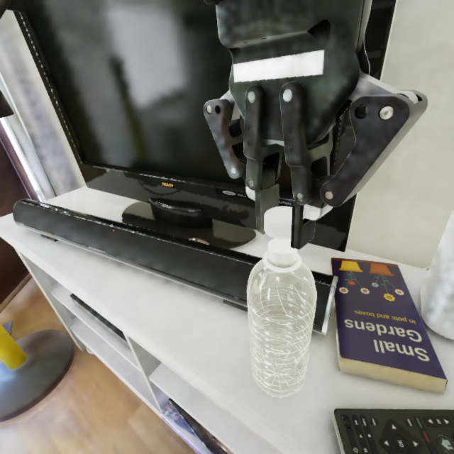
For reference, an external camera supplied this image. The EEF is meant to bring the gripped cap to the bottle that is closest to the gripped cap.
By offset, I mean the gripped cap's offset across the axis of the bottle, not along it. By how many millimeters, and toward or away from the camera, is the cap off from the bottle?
2.2 mm toward the camera.
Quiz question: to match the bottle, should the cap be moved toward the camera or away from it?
Away from it
